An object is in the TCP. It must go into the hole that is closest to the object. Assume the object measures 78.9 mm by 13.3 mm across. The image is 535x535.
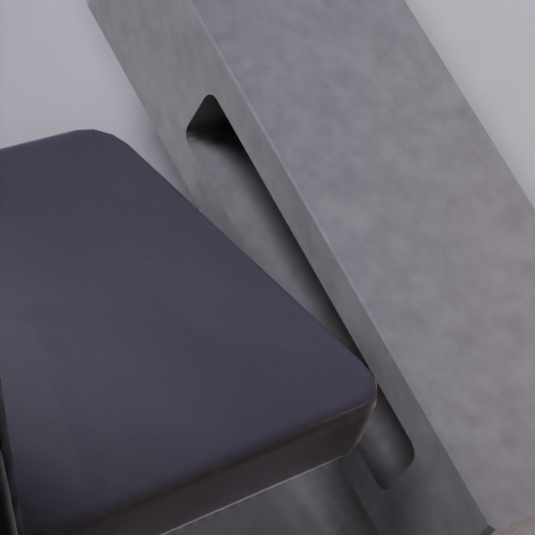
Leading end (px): (236, 275)
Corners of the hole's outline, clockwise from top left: (210, 88), (418, 455), (383, 495), (182, 134)
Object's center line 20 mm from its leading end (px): (150, 304)
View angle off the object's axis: 49 degrees
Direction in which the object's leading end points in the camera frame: [0.66, -0.19, 0.73]
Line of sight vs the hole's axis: 55 degrees
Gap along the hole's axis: 14.3 mm
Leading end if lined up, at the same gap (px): (229, 303)
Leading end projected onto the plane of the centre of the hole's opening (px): (301, 259)

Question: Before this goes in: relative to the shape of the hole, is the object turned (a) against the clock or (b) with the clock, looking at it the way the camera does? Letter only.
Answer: a

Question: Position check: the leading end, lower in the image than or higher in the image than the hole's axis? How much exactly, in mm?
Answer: 4.3 mm higher

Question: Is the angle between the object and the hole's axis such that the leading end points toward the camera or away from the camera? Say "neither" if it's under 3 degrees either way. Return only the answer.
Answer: Away

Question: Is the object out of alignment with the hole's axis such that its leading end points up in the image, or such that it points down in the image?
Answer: Up

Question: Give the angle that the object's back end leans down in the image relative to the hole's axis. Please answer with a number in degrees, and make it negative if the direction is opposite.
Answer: 4

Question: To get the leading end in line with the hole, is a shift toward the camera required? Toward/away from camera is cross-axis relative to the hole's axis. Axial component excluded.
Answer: No
